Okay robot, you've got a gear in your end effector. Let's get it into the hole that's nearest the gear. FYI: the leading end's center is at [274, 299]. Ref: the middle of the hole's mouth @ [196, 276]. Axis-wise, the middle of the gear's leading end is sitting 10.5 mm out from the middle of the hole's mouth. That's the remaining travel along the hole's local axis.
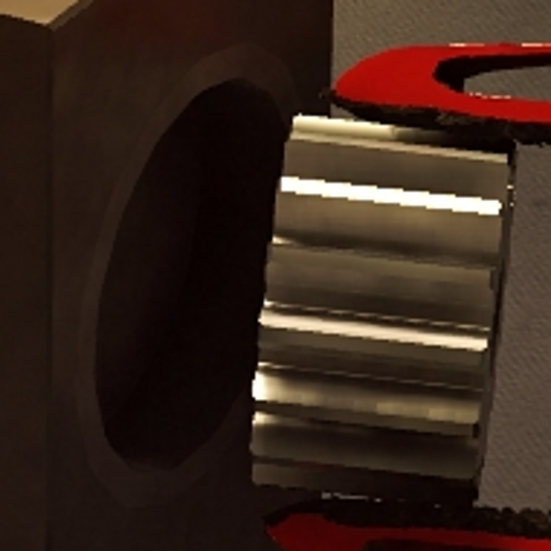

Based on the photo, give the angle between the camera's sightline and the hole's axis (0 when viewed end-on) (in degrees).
65
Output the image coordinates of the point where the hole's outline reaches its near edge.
[109, 253]
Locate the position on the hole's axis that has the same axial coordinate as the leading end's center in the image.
[276, 298]
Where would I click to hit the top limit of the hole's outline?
[250, 79]
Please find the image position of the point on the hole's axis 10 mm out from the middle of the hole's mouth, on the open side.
[273, 297]
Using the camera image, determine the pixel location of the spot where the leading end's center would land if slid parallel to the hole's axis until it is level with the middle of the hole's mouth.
[193, 277]
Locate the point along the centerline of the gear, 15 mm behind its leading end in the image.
[405, 314]
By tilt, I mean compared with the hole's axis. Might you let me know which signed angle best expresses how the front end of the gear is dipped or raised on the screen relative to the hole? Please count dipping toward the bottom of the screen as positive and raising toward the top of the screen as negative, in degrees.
+9°
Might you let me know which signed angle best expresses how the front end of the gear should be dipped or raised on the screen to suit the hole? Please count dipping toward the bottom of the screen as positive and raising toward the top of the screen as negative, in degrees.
-9°
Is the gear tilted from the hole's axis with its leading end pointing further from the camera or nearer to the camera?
Nearer
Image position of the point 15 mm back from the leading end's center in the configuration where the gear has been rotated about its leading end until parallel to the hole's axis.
[391, 331]
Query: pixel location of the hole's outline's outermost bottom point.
[142, 474]
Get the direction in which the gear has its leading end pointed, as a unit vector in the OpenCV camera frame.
[-0.99, -0.11, 0.09]
